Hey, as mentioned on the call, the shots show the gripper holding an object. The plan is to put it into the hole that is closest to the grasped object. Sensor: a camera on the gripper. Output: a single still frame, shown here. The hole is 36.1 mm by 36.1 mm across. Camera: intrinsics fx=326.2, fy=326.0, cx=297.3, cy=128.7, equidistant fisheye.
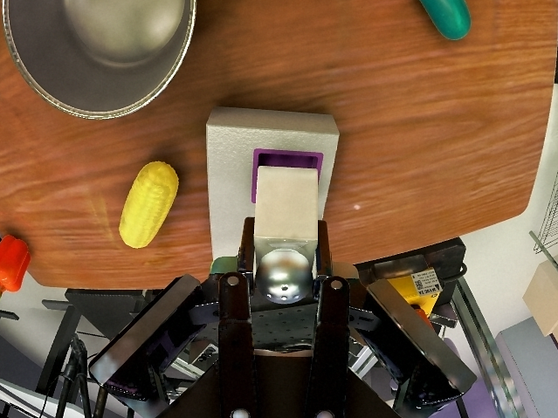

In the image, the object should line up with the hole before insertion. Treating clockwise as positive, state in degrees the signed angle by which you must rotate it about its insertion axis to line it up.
+3°
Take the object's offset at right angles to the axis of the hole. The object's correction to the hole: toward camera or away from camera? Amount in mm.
Toward camera, 2.2 mm.
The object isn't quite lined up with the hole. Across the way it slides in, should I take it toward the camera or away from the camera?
toward
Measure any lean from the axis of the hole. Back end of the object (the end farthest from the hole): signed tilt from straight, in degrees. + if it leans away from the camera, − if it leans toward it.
-2°
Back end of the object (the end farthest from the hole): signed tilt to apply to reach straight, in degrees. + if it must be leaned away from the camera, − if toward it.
2°
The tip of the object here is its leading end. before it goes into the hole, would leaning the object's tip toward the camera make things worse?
no
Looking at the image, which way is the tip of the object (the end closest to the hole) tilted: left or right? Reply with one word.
right
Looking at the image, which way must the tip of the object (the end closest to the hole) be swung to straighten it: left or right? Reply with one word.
left
